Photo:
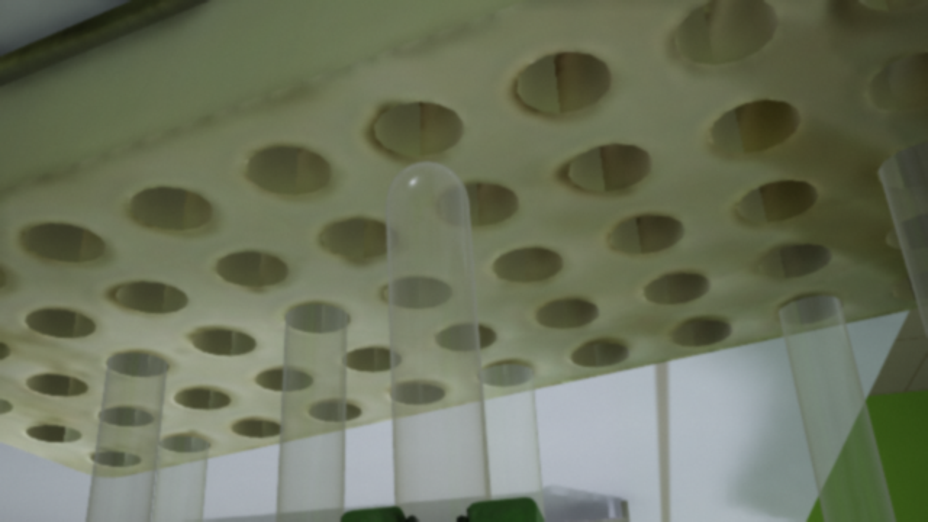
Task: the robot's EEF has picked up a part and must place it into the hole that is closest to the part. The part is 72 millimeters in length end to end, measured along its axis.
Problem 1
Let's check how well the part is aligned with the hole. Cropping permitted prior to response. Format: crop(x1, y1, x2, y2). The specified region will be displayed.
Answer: crop(50, 22, 550, 522)
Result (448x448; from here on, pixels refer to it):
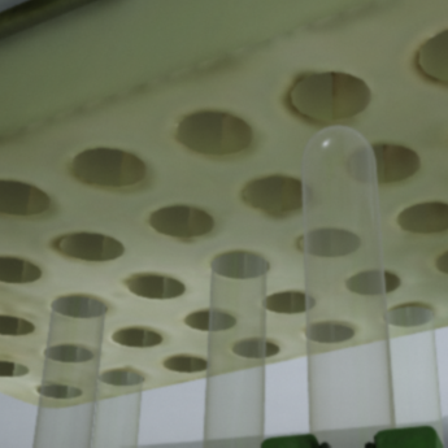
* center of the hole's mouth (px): [331, 96]
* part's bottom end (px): [336, 131]
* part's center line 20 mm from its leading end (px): [342, 246]
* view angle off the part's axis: 57°
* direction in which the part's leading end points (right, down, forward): [-0.06, -0.88, 0.46]
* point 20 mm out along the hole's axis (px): [334, 211]
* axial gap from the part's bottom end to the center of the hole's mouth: 3.0 mm
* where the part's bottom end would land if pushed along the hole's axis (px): [336, 115]
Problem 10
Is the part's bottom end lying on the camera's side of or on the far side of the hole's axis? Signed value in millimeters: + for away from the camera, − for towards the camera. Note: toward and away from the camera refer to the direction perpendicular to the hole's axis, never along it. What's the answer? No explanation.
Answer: 4.9
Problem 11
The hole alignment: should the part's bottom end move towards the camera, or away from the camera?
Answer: towards
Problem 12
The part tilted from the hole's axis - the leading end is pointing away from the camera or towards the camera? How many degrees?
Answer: 1° towards
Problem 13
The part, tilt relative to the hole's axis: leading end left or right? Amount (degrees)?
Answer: 1° left
